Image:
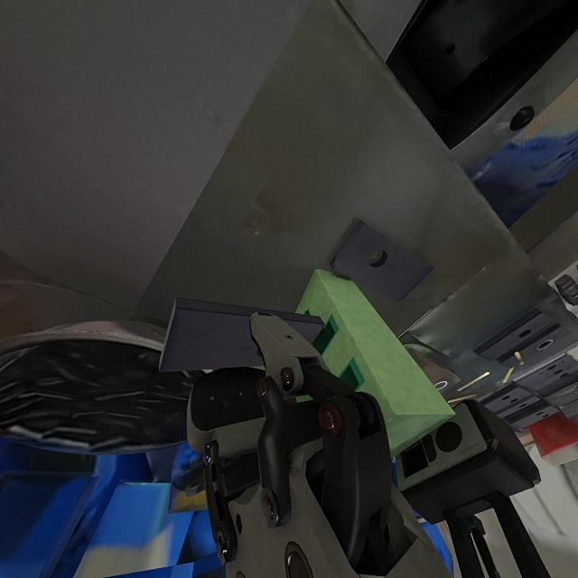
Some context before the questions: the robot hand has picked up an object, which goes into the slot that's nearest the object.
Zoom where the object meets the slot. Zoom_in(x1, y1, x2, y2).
zoom_in(100, 230, 370, 500)
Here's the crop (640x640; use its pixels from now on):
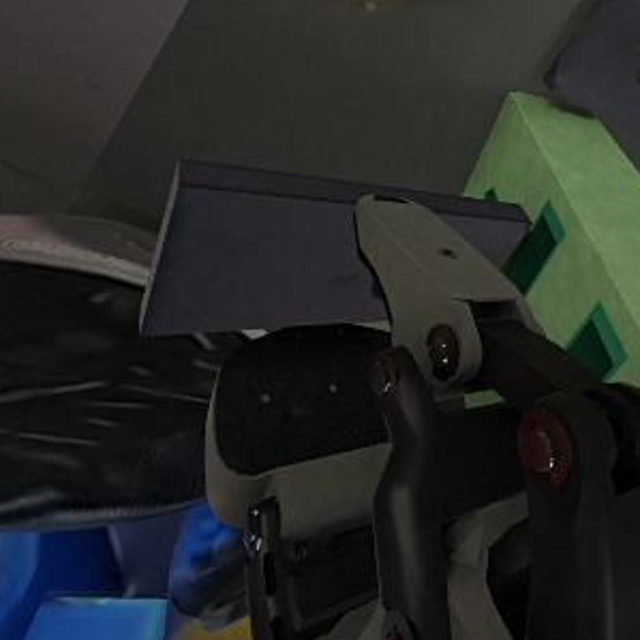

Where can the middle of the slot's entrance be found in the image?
(516, 282)

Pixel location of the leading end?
(491, 262)

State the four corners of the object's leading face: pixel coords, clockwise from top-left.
(519, 204), (533, 223), (465, 316), (456, 296)

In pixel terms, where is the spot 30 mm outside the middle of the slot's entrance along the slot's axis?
(435, 274)

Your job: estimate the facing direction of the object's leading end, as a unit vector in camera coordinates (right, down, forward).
[0.82, 0.14, 0.56]

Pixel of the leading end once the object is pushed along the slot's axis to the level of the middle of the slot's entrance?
(511, 265)

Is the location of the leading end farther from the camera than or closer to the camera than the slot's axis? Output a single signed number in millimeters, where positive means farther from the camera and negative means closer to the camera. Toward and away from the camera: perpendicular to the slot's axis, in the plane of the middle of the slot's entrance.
5

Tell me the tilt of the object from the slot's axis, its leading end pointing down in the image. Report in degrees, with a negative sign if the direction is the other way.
-5.0

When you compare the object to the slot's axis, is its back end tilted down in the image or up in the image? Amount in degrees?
5.0° down

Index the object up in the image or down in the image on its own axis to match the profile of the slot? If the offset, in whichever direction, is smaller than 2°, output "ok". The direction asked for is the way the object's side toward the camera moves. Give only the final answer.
ok

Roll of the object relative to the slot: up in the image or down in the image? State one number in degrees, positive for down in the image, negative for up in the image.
-0.1

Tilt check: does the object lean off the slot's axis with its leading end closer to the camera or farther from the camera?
farther

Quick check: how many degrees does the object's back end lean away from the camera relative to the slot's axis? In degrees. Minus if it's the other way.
-14.8

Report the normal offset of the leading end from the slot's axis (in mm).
7

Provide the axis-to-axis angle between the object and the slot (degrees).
15.6
